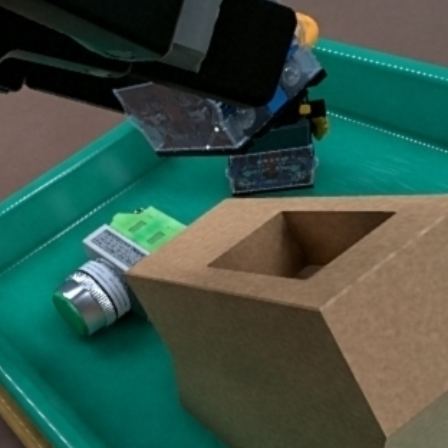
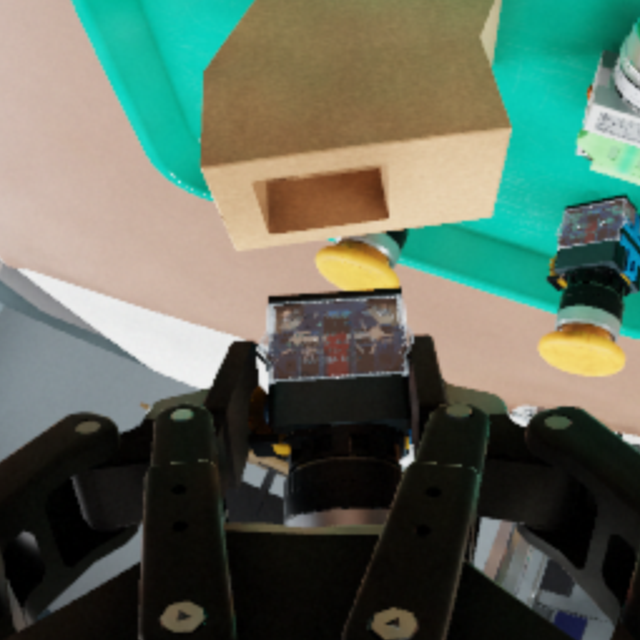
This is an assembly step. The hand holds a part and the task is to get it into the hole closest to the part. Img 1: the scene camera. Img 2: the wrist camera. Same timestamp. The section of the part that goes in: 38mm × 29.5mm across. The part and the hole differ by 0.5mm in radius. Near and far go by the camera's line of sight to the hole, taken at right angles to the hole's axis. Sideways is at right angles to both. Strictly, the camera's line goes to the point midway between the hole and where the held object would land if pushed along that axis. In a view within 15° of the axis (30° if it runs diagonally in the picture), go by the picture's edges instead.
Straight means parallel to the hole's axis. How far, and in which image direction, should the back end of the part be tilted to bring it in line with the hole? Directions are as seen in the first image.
5° to the right

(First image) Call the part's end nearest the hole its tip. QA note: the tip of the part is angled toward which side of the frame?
Right

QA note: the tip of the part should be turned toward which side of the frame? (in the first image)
Left

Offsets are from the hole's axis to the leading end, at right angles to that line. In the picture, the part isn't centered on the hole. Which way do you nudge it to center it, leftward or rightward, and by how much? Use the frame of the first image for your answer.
Leftward, 1 mm

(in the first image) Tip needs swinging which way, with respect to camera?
Toward the camera.
